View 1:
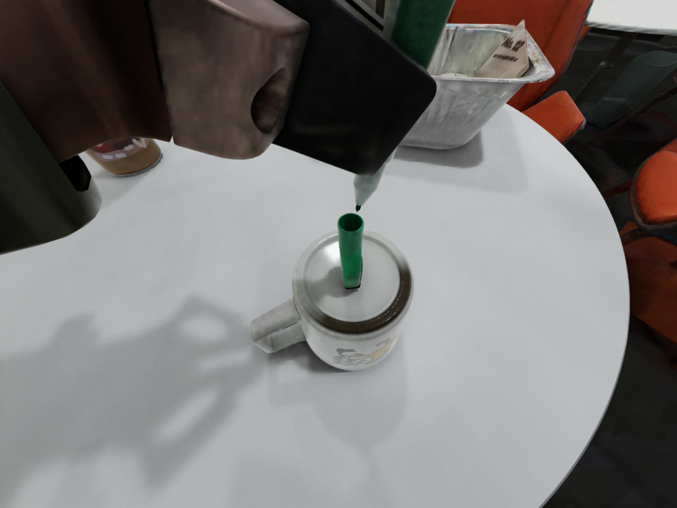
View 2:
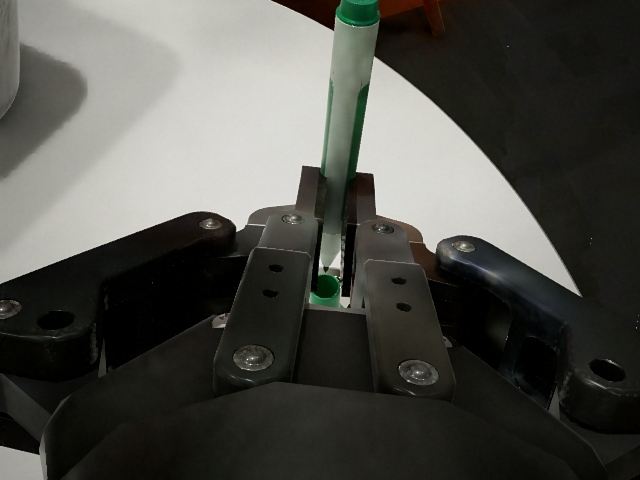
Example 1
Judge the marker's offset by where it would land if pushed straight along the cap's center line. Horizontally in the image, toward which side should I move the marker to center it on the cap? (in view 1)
The left.
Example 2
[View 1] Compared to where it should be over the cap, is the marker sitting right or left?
right
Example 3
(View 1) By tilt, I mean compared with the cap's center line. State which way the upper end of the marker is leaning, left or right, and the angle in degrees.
Right, 10 degrees
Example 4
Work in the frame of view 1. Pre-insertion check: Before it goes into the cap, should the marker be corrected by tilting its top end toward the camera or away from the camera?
Its top end should be tilted 2° away from the camera.
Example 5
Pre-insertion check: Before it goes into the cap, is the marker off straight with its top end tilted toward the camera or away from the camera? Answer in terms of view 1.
Its top end is tilted 2° toward the camera.
